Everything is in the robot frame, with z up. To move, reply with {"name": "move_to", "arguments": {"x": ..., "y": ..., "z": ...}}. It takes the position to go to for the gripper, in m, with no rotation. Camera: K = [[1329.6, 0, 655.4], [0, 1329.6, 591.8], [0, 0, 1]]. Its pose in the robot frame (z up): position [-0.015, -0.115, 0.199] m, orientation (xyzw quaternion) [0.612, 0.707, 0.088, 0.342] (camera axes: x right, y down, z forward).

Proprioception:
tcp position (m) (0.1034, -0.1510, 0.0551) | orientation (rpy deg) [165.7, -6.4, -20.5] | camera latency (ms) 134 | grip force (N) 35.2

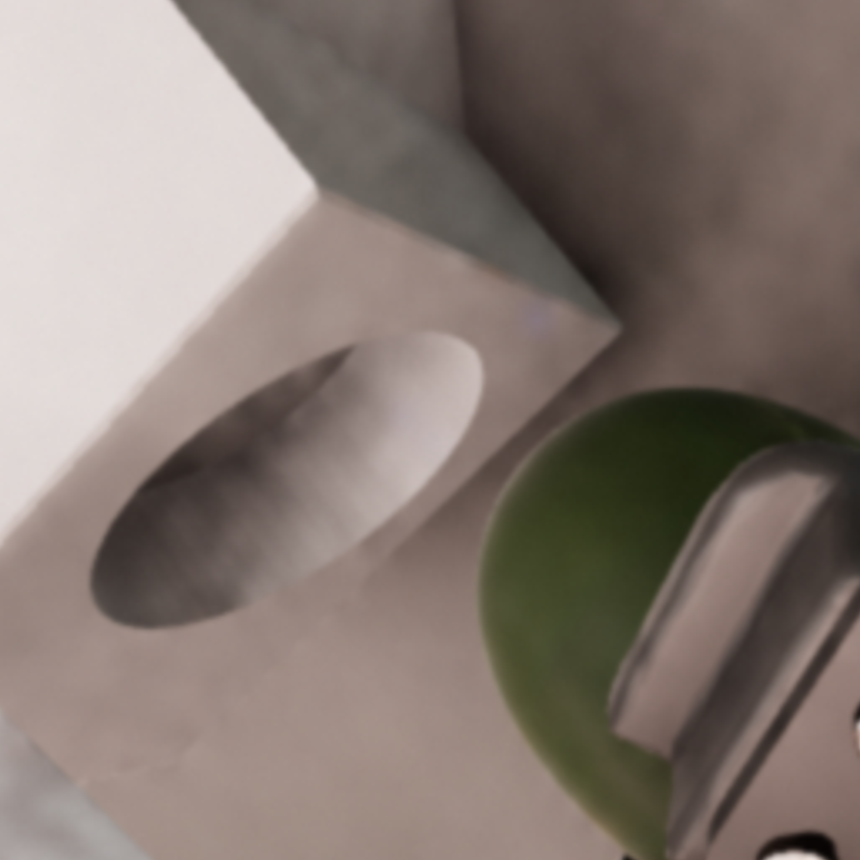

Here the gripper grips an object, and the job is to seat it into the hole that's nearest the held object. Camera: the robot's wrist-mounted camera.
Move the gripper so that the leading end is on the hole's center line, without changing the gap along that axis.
{"name": "move_to", "arguments": {"x": 0.1117, "y": -0.1653, "z": 0.0772}}
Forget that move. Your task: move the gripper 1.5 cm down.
{"name": "move_to", "arguments": {"x": 0.1034, "y": -0.1510, "z": 0.0401}}
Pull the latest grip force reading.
35.2 N
